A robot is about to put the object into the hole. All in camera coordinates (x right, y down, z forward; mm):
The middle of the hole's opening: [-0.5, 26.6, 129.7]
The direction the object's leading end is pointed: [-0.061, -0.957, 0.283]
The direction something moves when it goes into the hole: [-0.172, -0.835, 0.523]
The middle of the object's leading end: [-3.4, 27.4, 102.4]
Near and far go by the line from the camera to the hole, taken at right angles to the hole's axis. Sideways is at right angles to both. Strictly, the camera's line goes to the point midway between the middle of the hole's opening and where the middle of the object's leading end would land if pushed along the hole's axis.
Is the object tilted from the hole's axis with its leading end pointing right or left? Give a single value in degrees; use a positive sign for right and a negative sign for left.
7
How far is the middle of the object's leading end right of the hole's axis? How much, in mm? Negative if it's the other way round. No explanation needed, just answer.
-4.5
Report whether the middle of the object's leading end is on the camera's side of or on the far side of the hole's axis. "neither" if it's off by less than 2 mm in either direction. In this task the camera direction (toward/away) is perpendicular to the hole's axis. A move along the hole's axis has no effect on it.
Camera's side
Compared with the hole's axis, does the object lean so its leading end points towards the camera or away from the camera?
Towards
